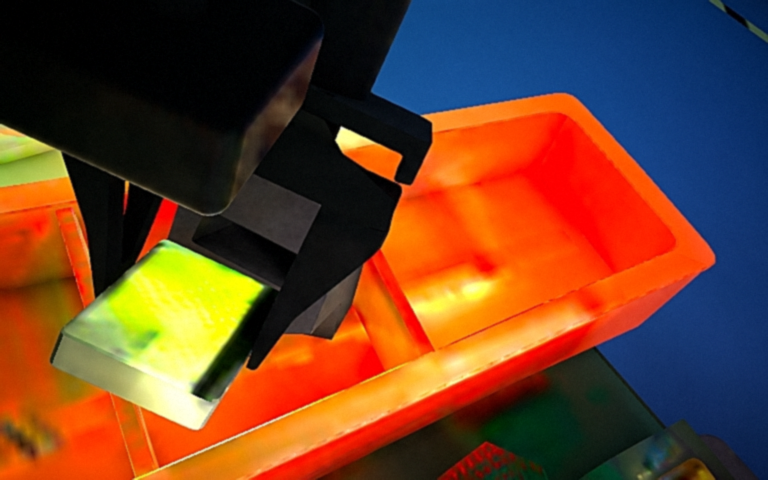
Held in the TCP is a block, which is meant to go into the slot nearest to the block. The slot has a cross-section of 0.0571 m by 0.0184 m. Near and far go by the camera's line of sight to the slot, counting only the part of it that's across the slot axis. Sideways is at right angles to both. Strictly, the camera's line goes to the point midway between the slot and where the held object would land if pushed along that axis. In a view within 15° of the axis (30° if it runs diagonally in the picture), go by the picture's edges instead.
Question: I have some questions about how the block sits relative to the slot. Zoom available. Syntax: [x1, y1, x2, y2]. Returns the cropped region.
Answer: [50, 130, 370, 450]
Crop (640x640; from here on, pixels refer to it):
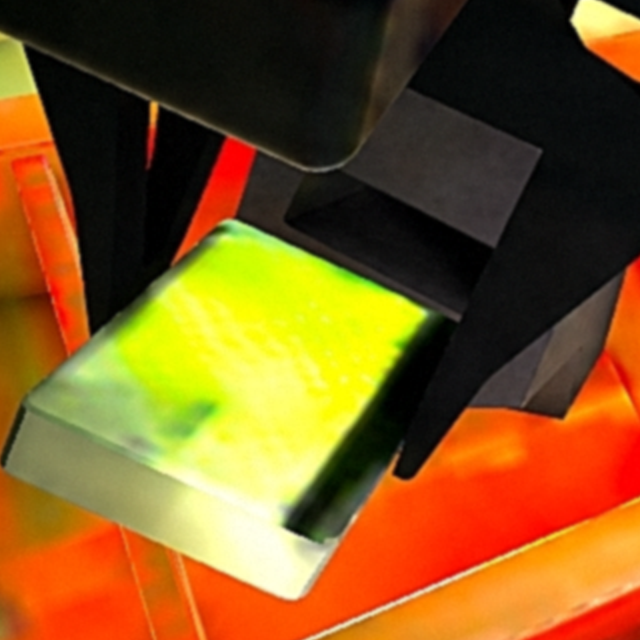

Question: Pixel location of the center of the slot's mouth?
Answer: (400,242)

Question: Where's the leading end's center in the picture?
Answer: (335,299)

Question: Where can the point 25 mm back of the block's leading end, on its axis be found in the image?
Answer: (276,367)

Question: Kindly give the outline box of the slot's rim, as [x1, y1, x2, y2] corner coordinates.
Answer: [283, 160, 522, 324]

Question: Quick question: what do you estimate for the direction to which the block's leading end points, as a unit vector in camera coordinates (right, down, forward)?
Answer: [0.18, -0.44, 0.88]

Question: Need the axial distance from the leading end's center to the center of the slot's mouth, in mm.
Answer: 35

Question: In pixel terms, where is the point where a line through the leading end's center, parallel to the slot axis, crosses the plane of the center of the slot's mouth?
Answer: (411,255)

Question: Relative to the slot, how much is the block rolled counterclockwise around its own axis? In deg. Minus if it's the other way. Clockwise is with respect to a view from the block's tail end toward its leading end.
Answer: -2.0

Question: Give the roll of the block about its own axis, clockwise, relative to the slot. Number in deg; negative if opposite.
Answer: 2.0

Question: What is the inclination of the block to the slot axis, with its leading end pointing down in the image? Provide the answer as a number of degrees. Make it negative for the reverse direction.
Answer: -12.6

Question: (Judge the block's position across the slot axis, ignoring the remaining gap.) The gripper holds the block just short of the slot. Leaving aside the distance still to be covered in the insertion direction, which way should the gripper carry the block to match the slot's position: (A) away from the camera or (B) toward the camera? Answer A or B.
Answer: A

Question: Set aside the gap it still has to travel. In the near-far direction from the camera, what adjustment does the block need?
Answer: Move it farther from the camera.

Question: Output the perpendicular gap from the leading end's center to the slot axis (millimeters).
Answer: 4
